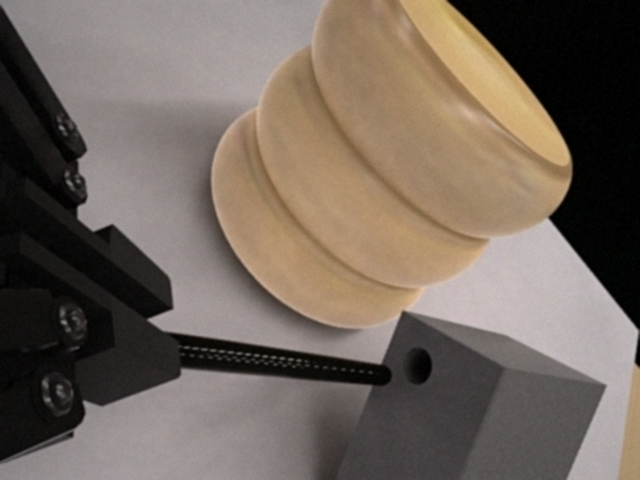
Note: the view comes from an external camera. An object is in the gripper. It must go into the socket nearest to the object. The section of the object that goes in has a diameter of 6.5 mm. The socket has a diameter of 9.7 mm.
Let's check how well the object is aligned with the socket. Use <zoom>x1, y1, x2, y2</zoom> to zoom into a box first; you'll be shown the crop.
<zoom>320, 300, 470, 450</zoom>
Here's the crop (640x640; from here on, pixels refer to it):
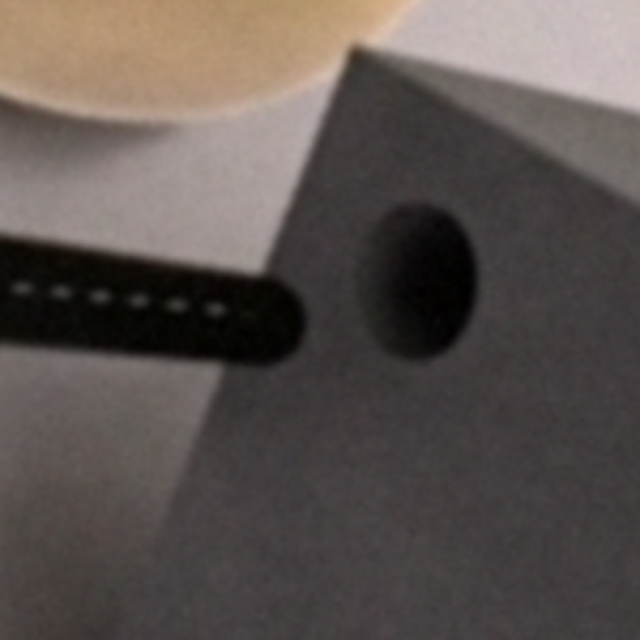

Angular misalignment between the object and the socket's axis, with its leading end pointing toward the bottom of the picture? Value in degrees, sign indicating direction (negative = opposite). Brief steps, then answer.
Leading end at (292, 324)
10 mm back along its center line: (179, 311)
If it were straight, that would be at (178, 310)
The difference has a component of 0.8 px toward the bottom of the picture
At about 17.24 px/mm, that's 0.8 / 17.24 = 0.0 mm
Its tail end leans asin(0.0 / 10) = 0° that way
Answer: 0

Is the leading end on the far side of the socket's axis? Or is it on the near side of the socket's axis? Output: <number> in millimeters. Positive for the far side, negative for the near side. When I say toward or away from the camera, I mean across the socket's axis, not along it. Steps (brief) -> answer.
Leading end at (292, 324), socket at (415, 281)
Gap along the axis ≈ 3.8 mm
Pushed straight in, it lands at (332, 329)
Its miss has a component of 77.5 px to the far side
Scale that way ≈ 12.34 px/mm
Offset = 77.5 / 12.34 = 6.3 mm
Answer: 6.3
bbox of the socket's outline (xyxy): [355, 201, 478, 362]
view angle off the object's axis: 42 deg
